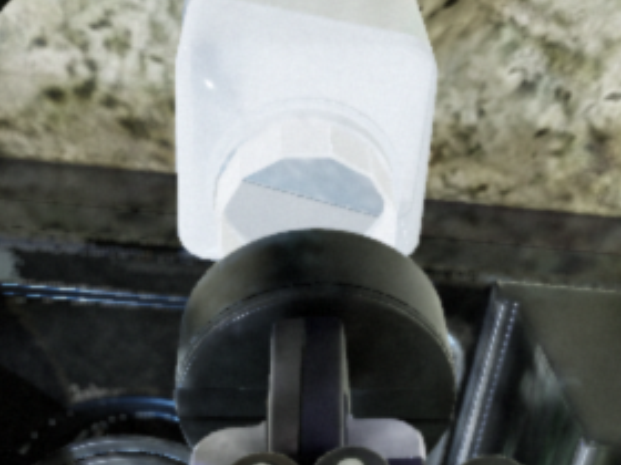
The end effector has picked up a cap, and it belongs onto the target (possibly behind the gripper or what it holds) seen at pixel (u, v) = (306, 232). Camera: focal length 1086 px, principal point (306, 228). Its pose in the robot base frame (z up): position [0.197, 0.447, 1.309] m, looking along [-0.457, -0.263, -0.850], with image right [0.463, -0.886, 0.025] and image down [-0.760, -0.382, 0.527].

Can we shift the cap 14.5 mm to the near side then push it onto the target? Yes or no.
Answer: No. That move goes the wrong way. Tilt the cap's tail end 4° to the near side, pivoting on its leading end. Move the cap 14.5 mm to the far side. Then guide it straight on.
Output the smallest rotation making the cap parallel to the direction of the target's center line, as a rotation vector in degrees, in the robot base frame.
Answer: [-2, 3, 0]
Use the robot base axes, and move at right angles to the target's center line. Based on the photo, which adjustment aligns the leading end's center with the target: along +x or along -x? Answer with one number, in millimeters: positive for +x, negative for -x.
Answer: -12.7
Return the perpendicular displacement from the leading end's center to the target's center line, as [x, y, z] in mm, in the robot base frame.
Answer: [-12.7, -6.9, 0.0]
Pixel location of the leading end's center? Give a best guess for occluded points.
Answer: (312, 333)
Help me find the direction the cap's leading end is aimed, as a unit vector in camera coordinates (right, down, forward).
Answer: [-0.04, -0.58, 0.82]
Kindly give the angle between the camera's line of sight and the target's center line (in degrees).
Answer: 32°
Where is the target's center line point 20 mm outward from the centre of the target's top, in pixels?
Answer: (308, 274)
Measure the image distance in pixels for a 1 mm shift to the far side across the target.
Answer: 3.2
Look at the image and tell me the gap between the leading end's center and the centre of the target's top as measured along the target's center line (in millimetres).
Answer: 63.4 mm
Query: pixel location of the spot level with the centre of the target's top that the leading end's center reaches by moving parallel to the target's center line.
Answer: (305, 185)
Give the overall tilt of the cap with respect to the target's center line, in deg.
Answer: 4°
